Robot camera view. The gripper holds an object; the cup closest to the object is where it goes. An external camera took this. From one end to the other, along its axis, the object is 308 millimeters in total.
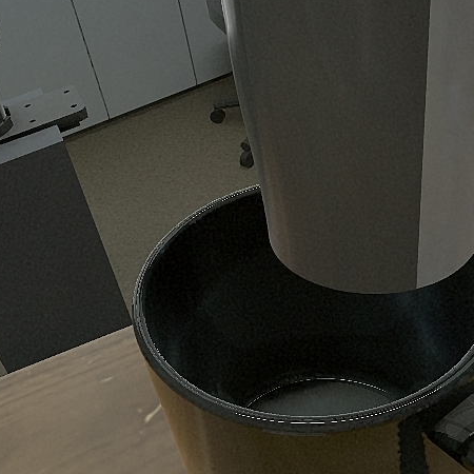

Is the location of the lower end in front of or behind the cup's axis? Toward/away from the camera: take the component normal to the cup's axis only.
in front
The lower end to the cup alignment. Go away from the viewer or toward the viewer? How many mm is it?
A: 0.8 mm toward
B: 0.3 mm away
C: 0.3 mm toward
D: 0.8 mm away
D
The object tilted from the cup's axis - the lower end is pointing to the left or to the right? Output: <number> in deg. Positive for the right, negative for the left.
-1
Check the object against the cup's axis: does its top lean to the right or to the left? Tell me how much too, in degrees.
right, 1 degree
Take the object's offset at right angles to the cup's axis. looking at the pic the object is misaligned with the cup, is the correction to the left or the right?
to the left
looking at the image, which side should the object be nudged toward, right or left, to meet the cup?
left
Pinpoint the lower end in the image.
(368, 230)
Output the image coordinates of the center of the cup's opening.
(301, 273)
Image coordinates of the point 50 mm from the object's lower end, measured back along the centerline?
(364, 21)
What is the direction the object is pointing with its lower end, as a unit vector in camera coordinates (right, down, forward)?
[0.23, 0.80, 0.56]
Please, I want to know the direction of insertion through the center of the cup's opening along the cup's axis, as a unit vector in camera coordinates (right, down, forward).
[0.26, 0.78, 0.56]
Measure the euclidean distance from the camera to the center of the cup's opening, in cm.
16.0 cm
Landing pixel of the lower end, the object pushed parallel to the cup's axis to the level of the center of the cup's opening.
(370, 271)
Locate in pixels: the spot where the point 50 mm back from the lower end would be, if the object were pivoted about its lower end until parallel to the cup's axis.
(358, 24)
